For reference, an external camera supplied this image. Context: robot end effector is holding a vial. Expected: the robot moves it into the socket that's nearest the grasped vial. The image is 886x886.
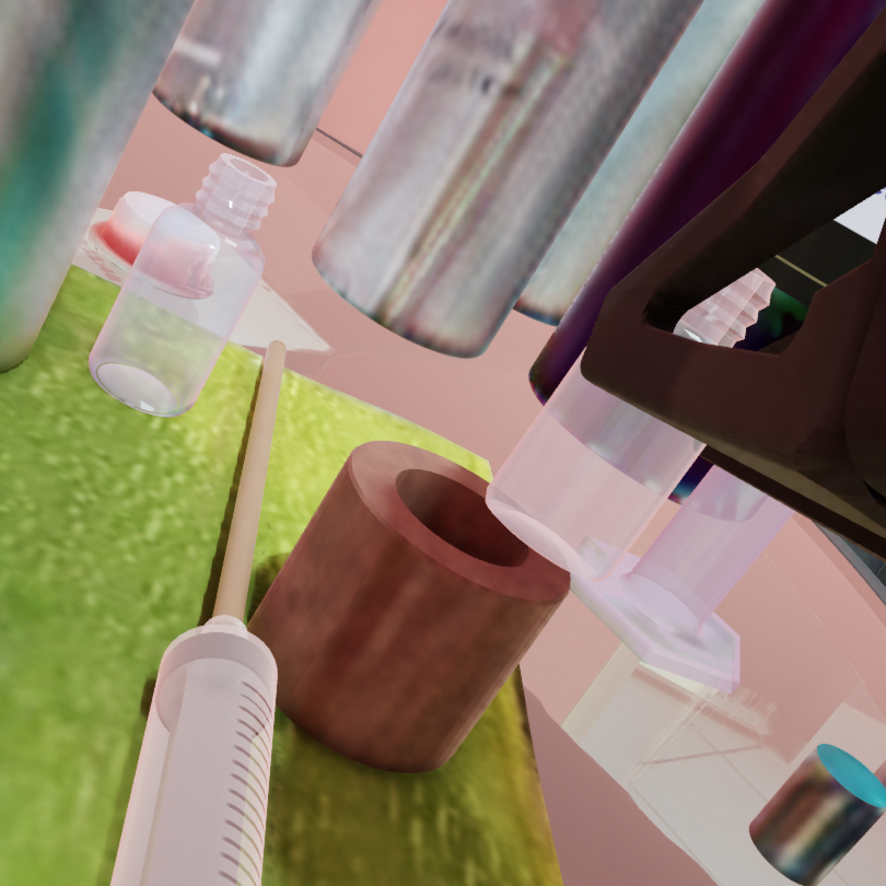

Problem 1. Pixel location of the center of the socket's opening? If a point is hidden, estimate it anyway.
[463, 516]
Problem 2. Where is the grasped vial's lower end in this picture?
[540, 542]
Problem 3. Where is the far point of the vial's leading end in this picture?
[545, 530]
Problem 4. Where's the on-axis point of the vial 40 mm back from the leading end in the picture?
[694, 329]
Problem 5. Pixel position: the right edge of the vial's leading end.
[600, 584]
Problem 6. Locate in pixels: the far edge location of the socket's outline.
[480, 495]
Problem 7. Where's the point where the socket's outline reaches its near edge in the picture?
[444, 540]
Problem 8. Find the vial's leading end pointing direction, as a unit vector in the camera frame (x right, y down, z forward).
[-0.56, 0.81, 0.18]
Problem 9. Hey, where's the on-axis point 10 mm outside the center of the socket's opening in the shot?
[496, 466]
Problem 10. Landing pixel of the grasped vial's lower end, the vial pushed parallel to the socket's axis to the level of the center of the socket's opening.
[528, 559]
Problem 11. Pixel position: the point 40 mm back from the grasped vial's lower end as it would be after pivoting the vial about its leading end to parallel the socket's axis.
[687, 328]
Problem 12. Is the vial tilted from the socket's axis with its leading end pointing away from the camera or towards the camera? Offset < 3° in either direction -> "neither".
Towards
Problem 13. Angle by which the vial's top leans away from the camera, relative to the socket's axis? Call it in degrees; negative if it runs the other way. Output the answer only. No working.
11
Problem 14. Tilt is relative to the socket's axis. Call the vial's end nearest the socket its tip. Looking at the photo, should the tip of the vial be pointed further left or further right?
It should be pointed further right.
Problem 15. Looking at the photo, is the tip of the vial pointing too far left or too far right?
It's pointing too far left.
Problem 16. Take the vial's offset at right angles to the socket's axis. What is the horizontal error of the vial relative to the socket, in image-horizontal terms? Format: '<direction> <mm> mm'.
right 12.2 mm
